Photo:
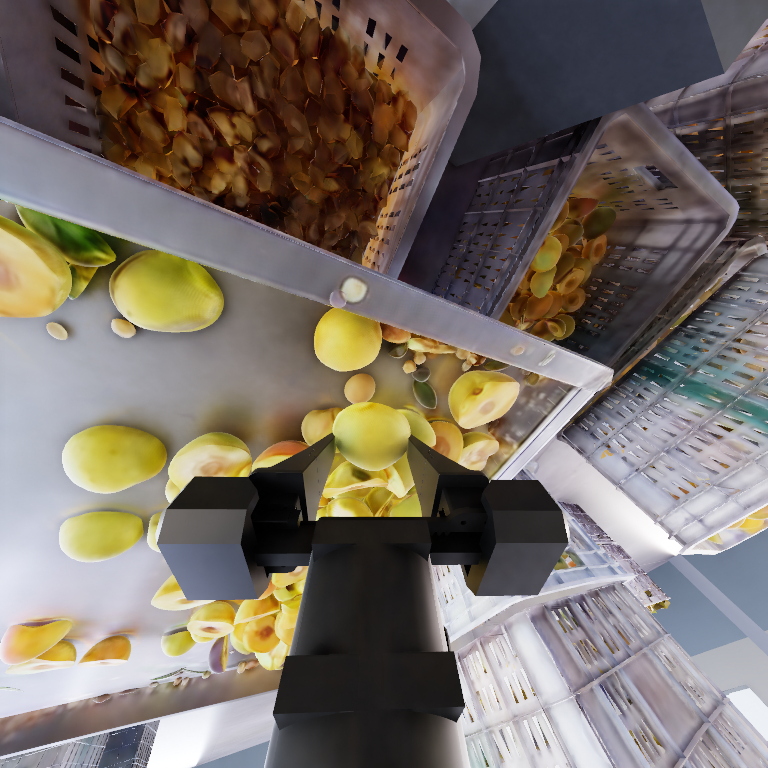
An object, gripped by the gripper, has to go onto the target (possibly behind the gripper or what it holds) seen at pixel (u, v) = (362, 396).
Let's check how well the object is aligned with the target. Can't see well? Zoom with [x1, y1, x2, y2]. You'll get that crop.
[280, 370, 410, 500]
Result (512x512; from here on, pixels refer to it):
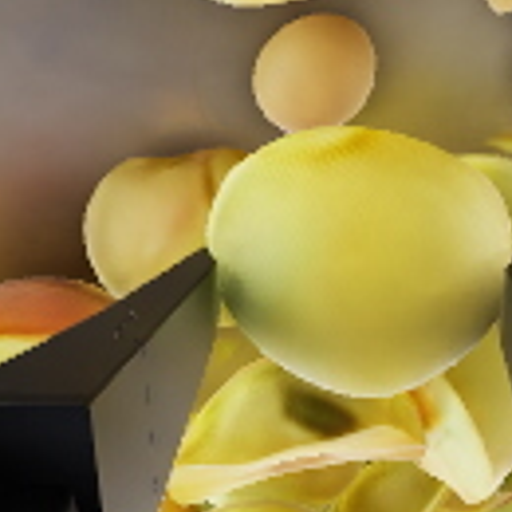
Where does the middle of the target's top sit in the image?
(323, 103)
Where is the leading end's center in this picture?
(359, 244)
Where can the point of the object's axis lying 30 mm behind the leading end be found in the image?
(358, 343)
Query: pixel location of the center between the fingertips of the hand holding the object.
(363, 261)
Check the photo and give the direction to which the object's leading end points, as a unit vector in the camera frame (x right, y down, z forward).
[-0.04, -0.44, 0.90]
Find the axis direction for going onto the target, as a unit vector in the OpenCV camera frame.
[-0.24, -0.55, 0.80]
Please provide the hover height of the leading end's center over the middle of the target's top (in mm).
42 mm
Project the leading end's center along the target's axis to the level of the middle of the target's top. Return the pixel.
(326, 125)
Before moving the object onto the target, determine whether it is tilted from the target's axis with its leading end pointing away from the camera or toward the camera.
Away
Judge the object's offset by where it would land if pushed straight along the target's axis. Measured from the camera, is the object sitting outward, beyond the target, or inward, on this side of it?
Outward
